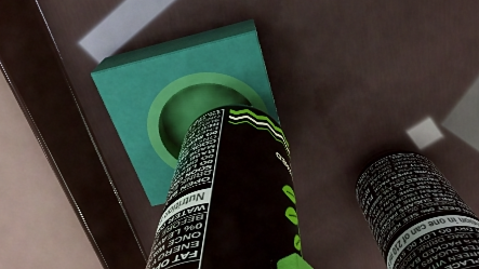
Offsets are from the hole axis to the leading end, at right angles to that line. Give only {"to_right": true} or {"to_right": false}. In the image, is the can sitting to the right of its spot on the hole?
{"to_right": true}
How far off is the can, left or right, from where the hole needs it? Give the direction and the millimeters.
15.0 mm right
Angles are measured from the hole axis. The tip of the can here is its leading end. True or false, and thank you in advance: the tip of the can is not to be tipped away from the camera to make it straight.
False
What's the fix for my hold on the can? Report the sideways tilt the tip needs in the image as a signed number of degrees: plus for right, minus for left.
-3°
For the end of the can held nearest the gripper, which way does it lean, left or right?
left
